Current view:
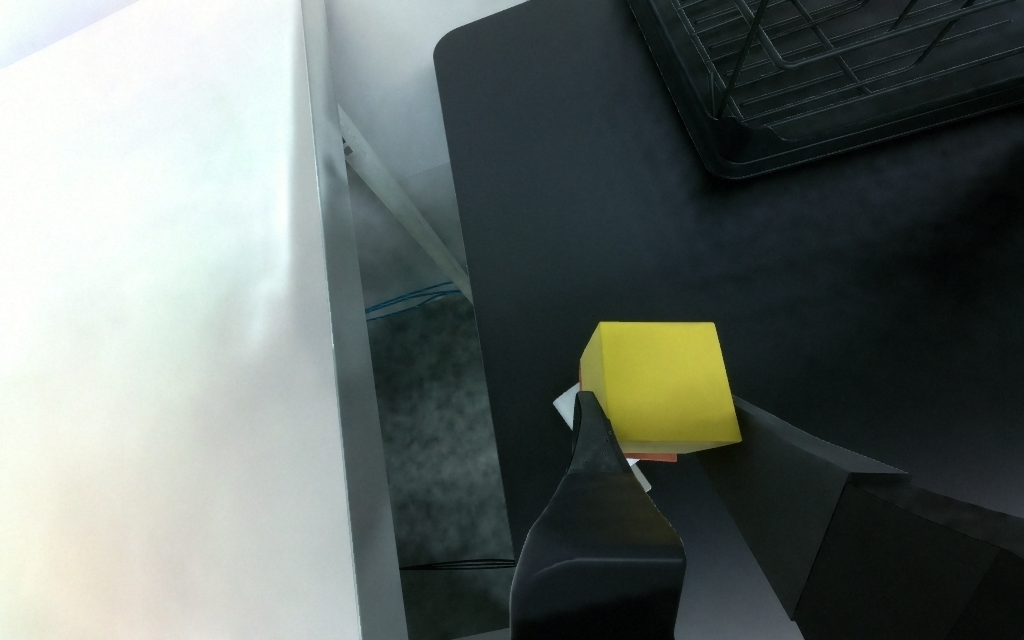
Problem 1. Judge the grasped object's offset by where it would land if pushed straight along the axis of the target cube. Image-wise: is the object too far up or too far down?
Too far up
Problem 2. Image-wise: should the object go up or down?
Down
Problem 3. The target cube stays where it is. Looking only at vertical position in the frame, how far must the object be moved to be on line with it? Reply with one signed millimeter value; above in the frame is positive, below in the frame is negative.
-2 mm
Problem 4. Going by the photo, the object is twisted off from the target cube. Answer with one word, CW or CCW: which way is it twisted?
CCW
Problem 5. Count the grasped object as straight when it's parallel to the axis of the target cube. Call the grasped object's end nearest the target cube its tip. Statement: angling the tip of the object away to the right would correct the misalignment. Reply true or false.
true
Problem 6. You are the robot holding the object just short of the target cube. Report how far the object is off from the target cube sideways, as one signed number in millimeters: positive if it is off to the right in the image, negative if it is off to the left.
+1 mm
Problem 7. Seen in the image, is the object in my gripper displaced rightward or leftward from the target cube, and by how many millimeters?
Rightward, 1 mm
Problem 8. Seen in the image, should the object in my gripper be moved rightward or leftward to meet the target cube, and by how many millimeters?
Leftward, 1 mm
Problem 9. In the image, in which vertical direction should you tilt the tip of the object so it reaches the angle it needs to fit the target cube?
Up
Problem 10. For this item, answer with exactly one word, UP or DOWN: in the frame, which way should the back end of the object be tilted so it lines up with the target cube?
DOWN
